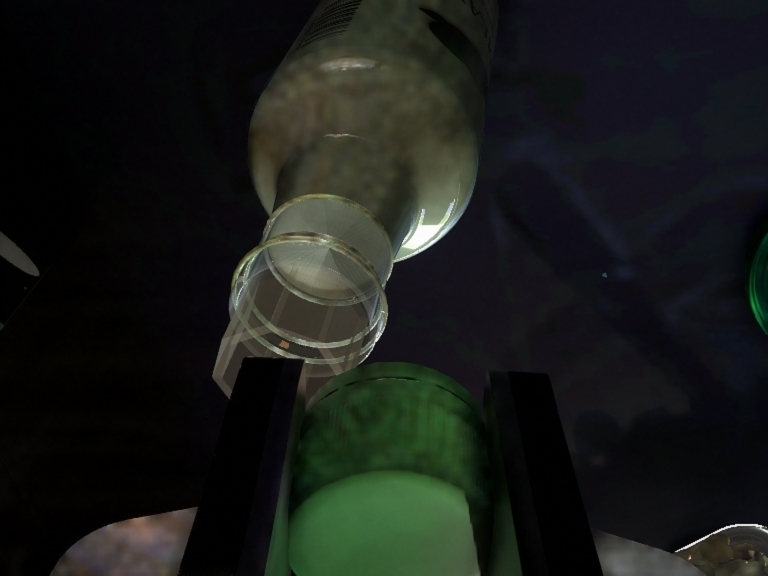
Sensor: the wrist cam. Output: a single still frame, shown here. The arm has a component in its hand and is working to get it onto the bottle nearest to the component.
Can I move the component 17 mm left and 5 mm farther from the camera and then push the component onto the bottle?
No. Swing the component's tail end 5 degrees left and 9 degrees farther from the camera, pivoting on its leading end. Then make that move, and guide it straight on.
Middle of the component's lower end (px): [393, 439]
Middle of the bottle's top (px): [280, 380]
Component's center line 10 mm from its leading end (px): [391, 493]
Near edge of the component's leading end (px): [417, 363]
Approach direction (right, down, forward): [0.15, -0.59, 0.79]
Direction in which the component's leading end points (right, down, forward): [0.03, -0.49, 0.87]
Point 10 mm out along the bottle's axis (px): [262, 430]
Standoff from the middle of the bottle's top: 10 mm
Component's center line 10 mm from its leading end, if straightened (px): [381, 499]
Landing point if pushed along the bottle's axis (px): [403, 386]
